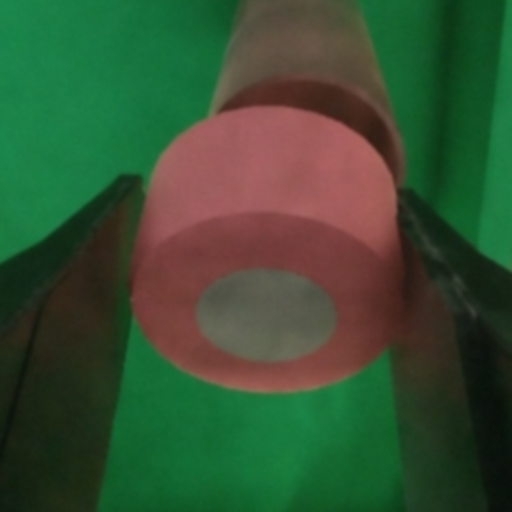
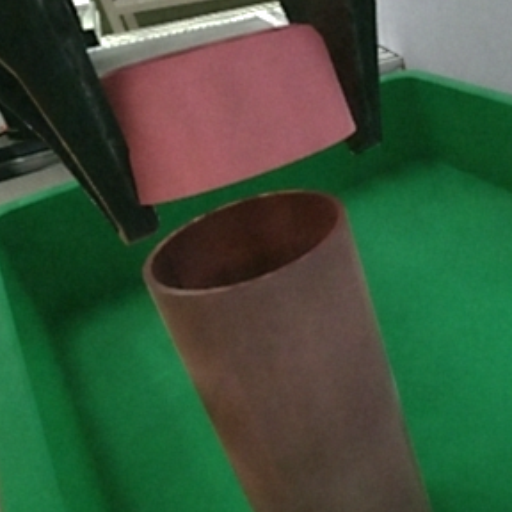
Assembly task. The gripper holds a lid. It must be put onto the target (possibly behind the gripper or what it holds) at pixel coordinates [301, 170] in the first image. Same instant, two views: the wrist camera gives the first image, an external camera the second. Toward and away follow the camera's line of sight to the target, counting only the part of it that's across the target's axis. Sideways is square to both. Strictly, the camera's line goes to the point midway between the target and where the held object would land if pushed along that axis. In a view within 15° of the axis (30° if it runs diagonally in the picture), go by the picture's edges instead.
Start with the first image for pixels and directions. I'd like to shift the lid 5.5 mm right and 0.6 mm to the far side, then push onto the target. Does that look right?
No. Swing the lid's rear end 14 degrees to the near side, pivoting on its leading end. Then make that move, and push it straight on.
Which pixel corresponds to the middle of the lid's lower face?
(271, 206)
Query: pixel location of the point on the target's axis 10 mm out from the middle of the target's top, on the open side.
(301, 194)
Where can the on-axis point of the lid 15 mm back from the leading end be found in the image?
(268, 268)
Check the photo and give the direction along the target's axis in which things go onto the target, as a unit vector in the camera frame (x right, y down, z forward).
[0.03, -0.36, 0.93]
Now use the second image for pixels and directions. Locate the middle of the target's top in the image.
(249, 235)
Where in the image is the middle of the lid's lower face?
(252, 161)
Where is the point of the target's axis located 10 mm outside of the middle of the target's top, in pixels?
(234, 195)
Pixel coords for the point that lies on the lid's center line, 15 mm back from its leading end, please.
(225, 95)
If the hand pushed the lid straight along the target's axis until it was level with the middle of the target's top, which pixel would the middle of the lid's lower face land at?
(274, 225)
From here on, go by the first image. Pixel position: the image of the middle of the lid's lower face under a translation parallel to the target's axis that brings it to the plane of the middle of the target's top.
(273, 167)
